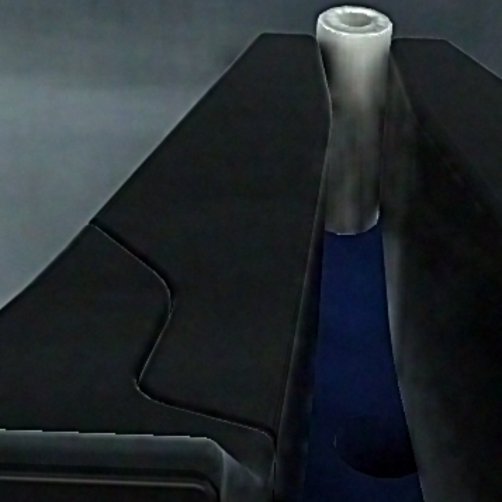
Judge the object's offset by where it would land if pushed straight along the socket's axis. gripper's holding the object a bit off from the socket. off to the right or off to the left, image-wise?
to the left
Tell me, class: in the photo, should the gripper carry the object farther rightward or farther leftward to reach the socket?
It should carry it farther rightward.
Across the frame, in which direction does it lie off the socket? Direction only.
left
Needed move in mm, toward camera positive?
2.4 mm
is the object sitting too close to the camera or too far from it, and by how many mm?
too far from the camera, 2.4 mm
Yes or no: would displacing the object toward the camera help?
Yes
